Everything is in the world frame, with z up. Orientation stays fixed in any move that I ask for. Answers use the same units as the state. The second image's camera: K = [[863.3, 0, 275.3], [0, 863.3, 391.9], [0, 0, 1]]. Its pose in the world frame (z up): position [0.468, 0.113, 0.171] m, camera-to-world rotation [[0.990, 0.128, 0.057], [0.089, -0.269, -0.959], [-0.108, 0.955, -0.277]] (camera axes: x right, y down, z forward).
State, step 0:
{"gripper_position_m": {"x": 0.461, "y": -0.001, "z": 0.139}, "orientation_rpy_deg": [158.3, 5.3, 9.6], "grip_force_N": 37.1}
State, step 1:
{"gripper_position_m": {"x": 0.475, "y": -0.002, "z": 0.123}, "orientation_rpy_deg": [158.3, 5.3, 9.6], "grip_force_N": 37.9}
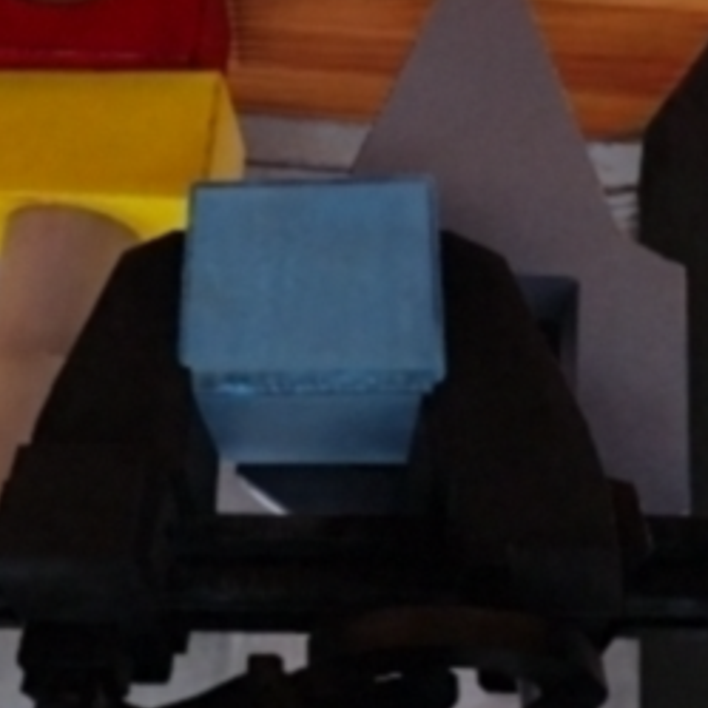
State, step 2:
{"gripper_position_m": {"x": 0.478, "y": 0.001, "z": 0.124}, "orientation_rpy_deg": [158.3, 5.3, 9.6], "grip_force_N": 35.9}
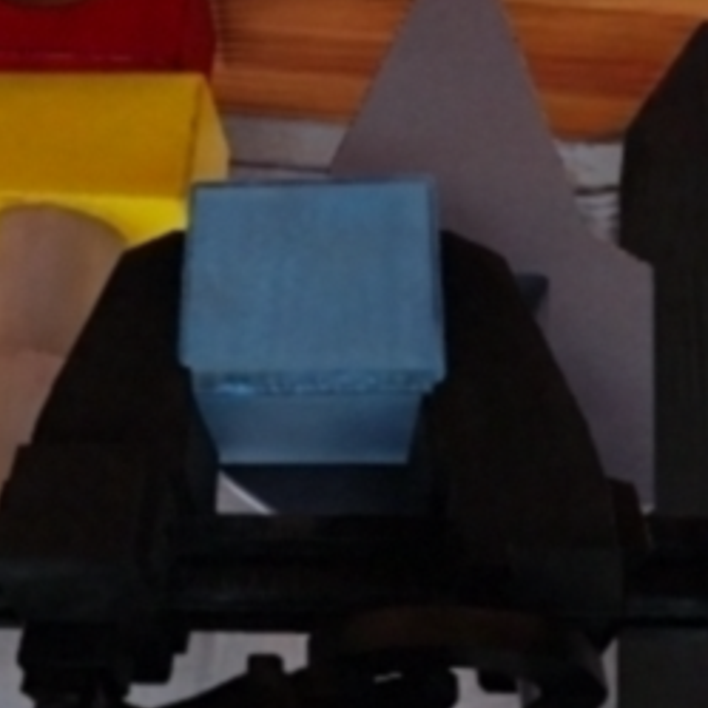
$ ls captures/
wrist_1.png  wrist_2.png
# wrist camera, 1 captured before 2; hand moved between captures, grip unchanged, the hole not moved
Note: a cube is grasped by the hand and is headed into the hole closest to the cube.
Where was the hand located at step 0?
{"x": 0.461, "y": -0.001, "z": 0.139}
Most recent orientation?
[158.3, 5.3, 9.6]
